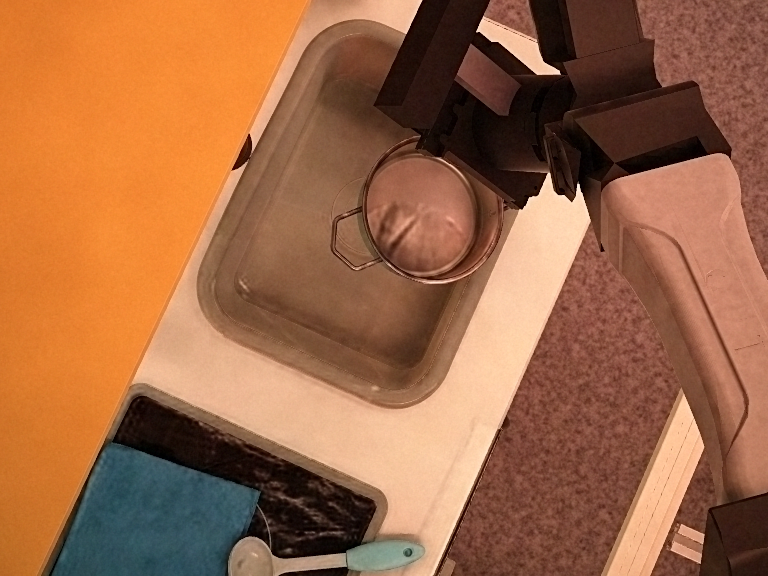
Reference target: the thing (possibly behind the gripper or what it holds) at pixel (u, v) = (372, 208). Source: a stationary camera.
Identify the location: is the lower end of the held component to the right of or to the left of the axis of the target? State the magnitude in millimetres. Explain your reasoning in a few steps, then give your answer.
Leading end at (418, 215), target at (372, 208)
Gap along the axis ≈ 23.5 mm
Pushed straight in, it lands at (417, 220)
Its miss has a component of 44.7 px to the right
Scale that way ≈ 1.45 px/mm
Offset = 44.7 / 1.45 = 30.8 mm
Answer: 30.8 mm right
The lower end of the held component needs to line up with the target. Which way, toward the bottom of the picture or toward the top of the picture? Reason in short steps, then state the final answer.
Leading end at (418, 215), target at (372, 208)
Gap along the axis ≈ 23.5 mm
Pushed straight in, it lands at (417, 220)
Its miss has a component of 12.4 px toward the bottom of the picture
Scale that way ≈ 1.43 px/mm
Offset = 12.4 / 1.43 = 8.7 mm
Answer: up
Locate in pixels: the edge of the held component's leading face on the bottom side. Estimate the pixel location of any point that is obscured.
(418, 278)
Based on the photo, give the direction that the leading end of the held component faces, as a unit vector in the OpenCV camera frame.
[-0.31, 0.08, 0.95]
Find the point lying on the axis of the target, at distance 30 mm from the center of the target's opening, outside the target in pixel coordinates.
(373, 200)
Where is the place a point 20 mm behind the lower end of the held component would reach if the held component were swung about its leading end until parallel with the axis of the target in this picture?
(419, 210)
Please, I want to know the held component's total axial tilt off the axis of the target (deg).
17
